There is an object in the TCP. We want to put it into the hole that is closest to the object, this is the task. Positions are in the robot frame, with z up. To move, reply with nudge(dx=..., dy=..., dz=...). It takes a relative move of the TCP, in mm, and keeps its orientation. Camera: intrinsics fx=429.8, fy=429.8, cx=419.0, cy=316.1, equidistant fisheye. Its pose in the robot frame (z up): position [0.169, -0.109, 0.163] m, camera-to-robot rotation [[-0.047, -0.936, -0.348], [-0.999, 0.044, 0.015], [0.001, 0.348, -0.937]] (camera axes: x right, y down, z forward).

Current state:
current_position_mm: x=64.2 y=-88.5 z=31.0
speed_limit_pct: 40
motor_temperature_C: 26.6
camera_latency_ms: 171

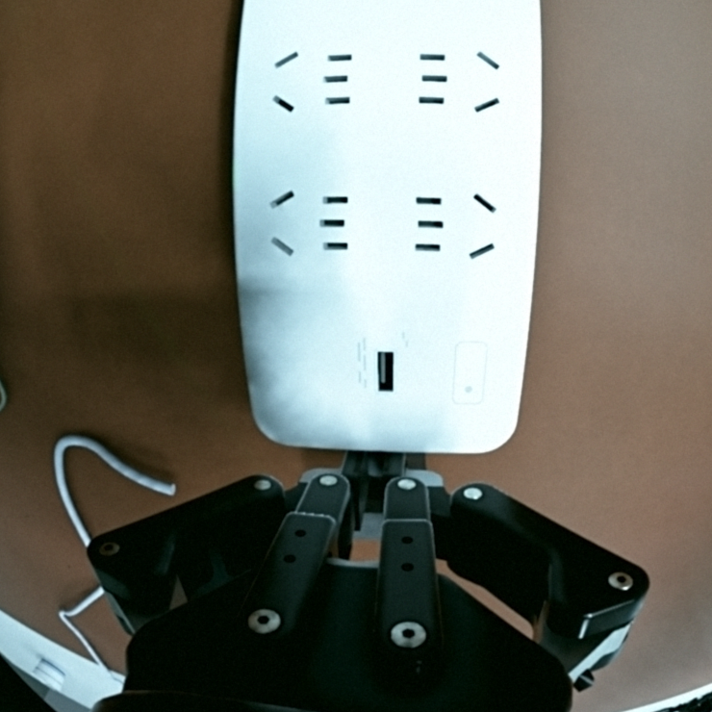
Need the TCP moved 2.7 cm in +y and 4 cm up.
nudge(dx=0.0, dy=27.0, dz=40.0)
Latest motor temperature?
26.6 C
